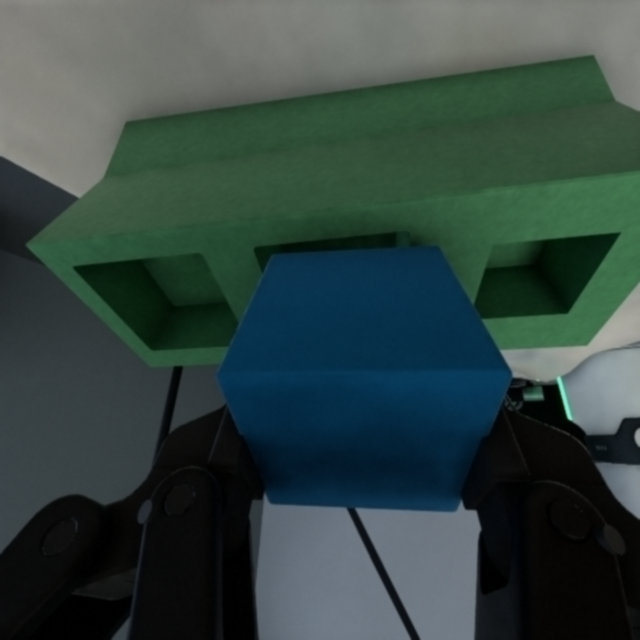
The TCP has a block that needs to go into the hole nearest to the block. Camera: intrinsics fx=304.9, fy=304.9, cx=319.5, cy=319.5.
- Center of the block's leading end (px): (354, 318)
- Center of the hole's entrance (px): (337, 297)
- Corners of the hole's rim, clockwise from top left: (252, 247), (410, 230), (402, 336), (288, 343)
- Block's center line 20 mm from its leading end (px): (355, 359)
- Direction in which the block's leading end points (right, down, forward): [0.07, -0.60, 0.80]
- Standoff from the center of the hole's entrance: 12.5 mm
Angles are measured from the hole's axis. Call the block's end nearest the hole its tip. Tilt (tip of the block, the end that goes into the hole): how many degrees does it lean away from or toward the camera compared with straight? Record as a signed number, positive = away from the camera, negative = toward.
11.6°
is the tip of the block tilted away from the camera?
yes
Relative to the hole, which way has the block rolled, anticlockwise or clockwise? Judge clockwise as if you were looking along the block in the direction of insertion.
Clockwise
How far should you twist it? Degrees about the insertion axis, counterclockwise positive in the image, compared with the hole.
+2.9
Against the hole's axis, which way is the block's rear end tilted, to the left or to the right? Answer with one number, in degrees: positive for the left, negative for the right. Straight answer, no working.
0.9
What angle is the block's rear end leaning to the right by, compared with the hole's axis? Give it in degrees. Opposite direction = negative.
-0.9
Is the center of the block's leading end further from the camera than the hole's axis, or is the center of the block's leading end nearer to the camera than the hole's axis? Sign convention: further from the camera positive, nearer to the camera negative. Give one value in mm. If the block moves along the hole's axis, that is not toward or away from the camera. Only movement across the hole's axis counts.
-2.5
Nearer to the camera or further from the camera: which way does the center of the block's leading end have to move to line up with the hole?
Further
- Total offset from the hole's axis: 6.5 mm
